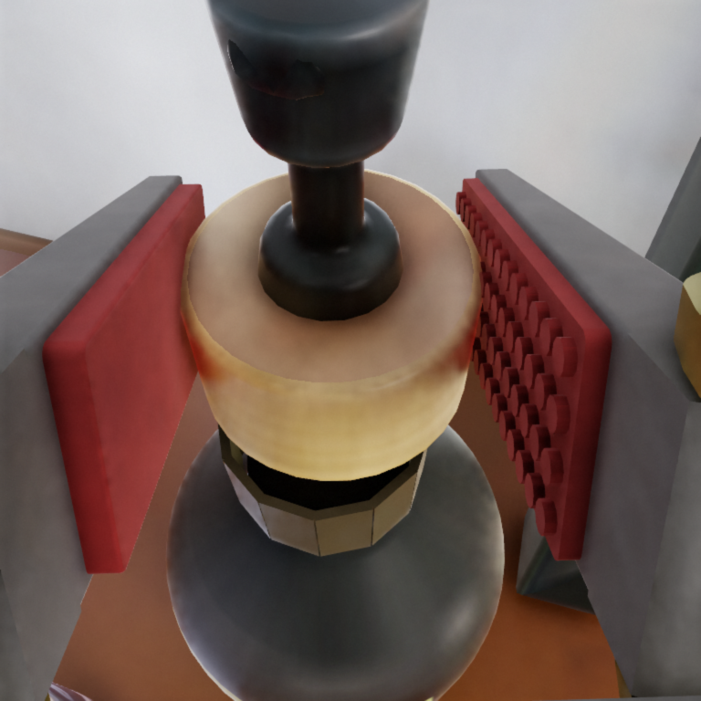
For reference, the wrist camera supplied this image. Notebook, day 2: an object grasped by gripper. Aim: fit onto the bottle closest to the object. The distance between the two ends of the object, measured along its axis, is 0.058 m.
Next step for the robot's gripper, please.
Swing the object's upper end 6 deg toward the viewer, pivoting on its lower end. Move the object 0.0021 m to the left and 0.0051 m toward the viewer. Then push it straight on.
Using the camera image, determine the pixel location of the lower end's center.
x=335, y=367
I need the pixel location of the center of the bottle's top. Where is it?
x=323, y=414
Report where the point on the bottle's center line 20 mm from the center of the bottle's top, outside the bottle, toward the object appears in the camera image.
x=317, y=344
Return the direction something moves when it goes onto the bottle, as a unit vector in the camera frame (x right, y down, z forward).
[0.01, 0.50, 0.86]
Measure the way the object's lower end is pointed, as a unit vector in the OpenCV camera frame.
[0.01, 0.59, 0.81]
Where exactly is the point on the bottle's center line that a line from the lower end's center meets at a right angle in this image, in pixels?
x=322, y=400
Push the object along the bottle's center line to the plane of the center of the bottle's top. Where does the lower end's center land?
x=335, y=382
